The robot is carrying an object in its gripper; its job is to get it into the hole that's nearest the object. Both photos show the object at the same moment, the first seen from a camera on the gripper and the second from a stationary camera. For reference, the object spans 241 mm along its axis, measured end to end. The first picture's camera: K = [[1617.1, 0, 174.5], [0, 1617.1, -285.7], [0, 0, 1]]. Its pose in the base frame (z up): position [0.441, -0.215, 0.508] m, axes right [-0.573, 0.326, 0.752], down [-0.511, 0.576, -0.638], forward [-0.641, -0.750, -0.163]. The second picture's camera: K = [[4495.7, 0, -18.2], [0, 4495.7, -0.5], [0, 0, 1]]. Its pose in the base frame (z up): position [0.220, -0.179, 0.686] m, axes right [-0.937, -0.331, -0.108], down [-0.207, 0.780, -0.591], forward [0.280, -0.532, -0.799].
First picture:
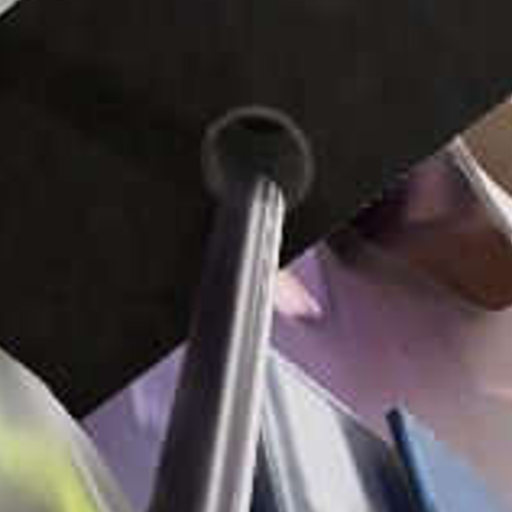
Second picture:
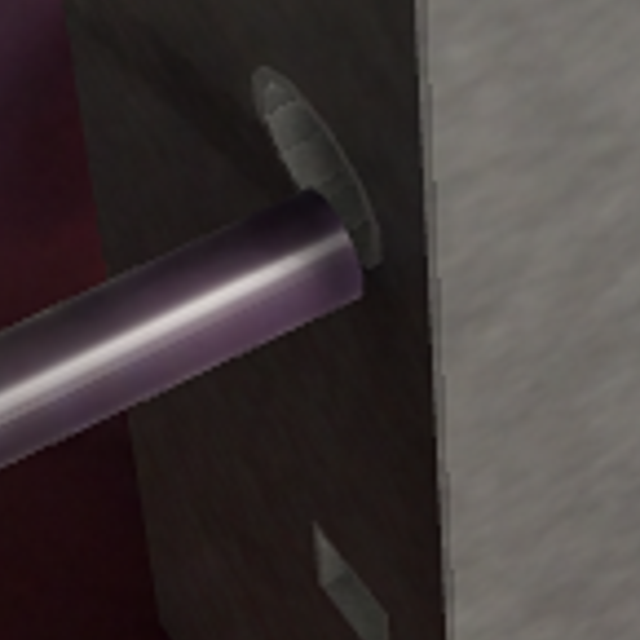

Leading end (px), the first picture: (251, 203)
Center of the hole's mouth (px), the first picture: (256, 162)
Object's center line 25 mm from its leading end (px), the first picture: (241, 287)
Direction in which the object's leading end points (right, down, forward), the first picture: [0.09, -0.06, 0.99]
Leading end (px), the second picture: (333, 242)
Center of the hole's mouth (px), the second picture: (316, 167)
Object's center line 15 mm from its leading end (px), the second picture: (131, 345)
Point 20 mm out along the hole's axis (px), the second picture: (52, 321)
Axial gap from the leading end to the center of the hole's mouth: 1 mm
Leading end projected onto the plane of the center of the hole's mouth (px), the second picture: (348, 233)
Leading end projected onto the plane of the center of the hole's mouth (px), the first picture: (252, 199)
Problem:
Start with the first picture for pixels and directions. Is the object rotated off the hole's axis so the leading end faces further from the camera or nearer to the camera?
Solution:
Further
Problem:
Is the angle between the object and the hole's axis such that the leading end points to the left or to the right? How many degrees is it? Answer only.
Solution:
0 degrees
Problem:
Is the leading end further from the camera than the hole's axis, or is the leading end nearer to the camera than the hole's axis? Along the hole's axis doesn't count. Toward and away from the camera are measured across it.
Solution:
Further
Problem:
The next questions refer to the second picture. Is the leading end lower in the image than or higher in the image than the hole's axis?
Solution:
Lower
